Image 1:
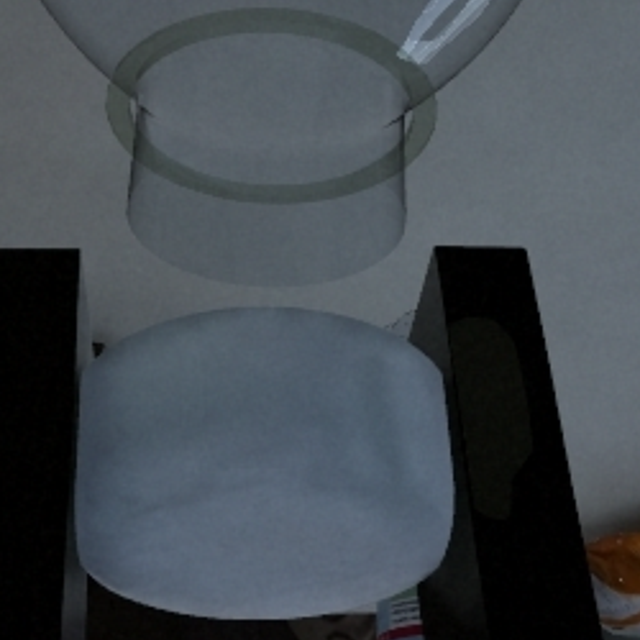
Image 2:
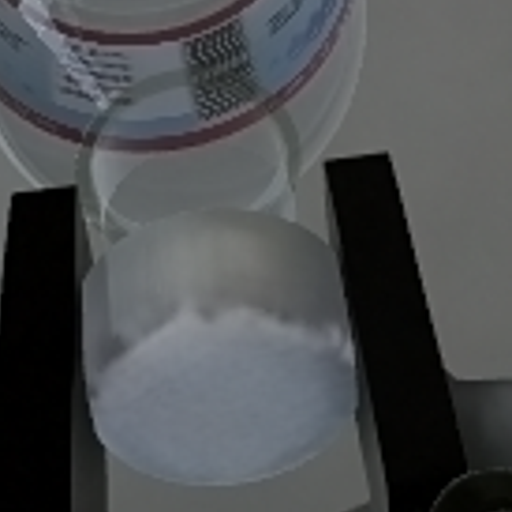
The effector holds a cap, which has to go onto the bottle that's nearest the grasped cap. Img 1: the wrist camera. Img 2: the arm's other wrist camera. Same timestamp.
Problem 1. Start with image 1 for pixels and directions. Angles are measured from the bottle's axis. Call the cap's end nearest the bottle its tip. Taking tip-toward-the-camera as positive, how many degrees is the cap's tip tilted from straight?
-7 degrees
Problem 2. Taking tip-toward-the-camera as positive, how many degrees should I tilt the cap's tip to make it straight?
7 degrees
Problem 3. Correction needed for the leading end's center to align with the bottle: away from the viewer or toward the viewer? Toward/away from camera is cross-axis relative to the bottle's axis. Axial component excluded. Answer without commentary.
toward
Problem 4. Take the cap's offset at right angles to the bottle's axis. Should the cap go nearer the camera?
Yes
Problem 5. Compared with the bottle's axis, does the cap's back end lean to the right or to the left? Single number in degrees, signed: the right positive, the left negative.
4
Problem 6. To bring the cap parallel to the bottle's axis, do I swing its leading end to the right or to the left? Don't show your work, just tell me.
right
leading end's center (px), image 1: x=258, y=407
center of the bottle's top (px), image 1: x=265, y=223
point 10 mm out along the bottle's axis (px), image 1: x=260, y=337
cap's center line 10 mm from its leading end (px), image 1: x=262, y=533
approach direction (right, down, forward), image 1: [0.06, -0.84, 0.54]
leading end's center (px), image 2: x=213, y=304
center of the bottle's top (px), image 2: x=199, y=224
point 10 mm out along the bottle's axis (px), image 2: x=211, y=286
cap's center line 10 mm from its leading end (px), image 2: x=222, y=388
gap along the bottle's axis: 14.8 mm
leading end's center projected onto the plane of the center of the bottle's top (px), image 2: x=196, y=210
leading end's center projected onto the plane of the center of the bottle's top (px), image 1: x=265, y=235
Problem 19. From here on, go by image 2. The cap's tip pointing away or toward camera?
toward
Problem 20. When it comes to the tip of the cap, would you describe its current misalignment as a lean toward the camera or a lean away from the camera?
Toward
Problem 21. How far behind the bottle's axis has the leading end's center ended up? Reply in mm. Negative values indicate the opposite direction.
-2.0
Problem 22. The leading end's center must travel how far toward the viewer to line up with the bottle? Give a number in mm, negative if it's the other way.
-2.0
